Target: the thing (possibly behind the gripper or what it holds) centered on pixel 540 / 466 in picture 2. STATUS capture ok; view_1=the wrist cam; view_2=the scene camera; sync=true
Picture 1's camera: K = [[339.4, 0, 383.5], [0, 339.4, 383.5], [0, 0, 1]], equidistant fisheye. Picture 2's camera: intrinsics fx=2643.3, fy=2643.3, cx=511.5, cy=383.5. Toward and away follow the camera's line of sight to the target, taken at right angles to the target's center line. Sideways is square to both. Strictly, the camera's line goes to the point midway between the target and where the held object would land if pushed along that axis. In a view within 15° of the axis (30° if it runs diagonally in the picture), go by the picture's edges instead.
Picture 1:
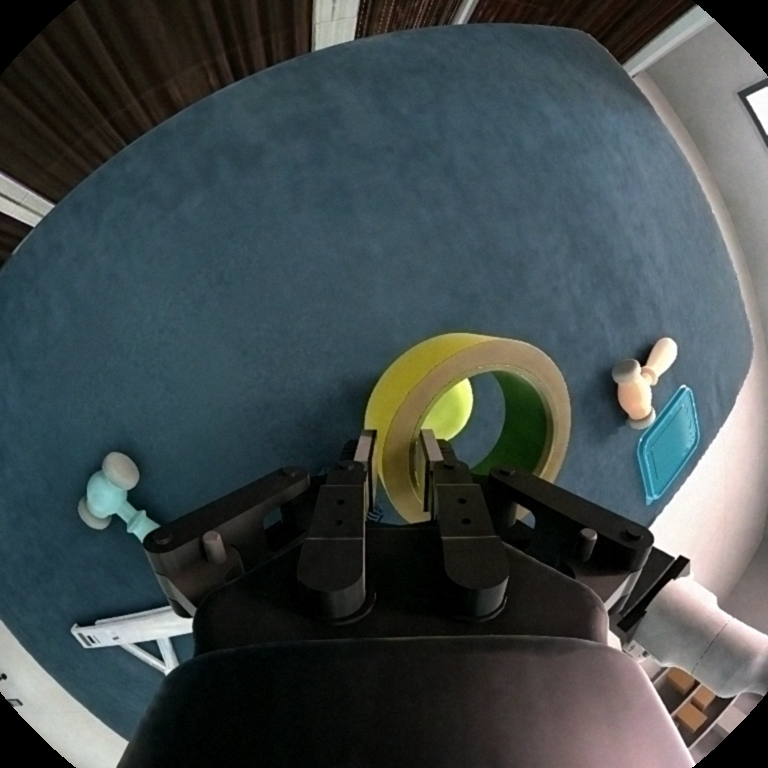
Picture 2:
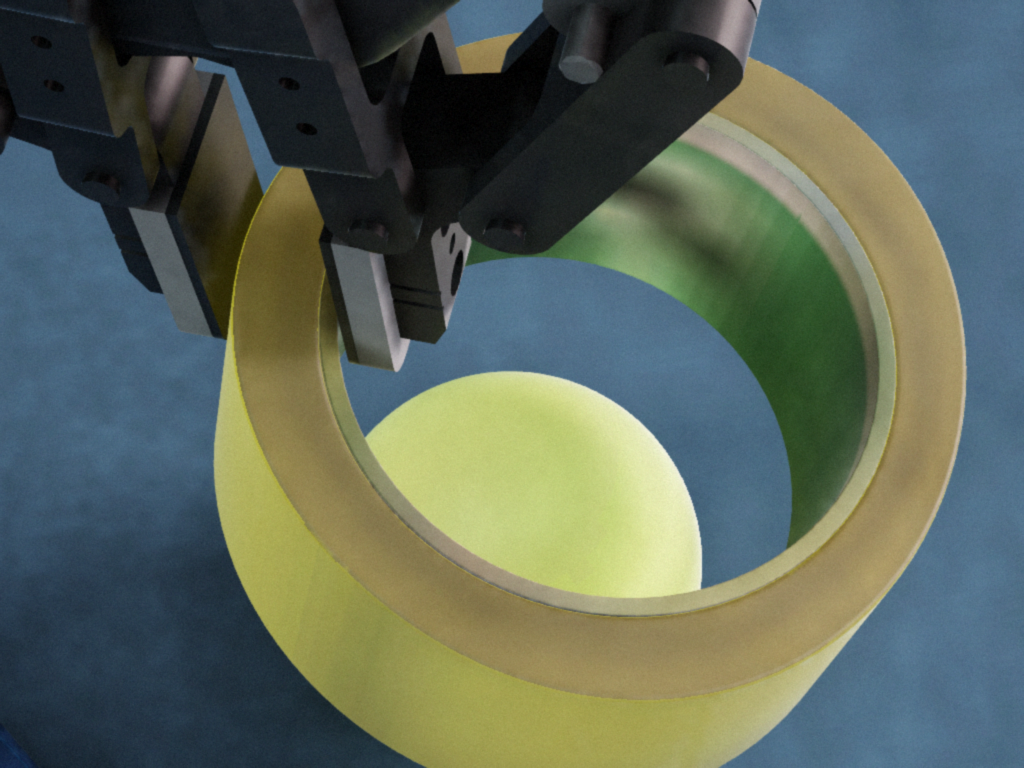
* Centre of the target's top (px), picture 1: (441, 404)
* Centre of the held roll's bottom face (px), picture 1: (451, 419)
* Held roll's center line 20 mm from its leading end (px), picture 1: (465, 430)
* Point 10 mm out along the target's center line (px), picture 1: (447, 406)
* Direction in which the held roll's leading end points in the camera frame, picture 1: [-0.20, -0.19, 0.96]
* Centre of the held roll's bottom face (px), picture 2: (554, 473)
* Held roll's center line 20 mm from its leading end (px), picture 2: (576, 421)
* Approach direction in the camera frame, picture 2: [-0.15, 0.54, 0.83]
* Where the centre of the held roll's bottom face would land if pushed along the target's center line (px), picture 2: (542, 509)
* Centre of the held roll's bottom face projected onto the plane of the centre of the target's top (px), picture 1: (445, 416)
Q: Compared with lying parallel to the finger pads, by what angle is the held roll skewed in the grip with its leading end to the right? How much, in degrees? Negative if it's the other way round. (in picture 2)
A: -13
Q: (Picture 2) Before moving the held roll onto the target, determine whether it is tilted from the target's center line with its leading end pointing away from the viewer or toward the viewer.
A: Away
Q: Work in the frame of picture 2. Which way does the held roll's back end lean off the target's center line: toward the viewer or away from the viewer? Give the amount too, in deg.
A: Toward, 8°
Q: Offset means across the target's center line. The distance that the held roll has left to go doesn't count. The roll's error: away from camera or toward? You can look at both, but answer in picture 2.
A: Toward the camera.
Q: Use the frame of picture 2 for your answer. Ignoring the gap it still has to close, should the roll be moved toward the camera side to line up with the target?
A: No
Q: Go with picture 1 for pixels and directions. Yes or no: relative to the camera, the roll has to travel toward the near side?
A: Yes
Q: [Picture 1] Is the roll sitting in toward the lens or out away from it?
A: out
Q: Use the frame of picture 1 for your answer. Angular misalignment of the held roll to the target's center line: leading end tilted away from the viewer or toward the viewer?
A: Toward
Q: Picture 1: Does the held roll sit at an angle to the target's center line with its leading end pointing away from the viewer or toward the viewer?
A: Toward
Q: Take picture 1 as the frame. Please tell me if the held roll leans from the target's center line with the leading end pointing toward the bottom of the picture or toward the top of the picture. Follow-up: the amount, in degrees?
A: Up, 6°
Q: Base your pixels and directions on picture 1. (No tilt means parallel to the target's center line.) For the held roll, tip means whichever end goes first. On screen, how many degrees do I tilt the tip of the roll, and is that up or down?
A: 6°, down
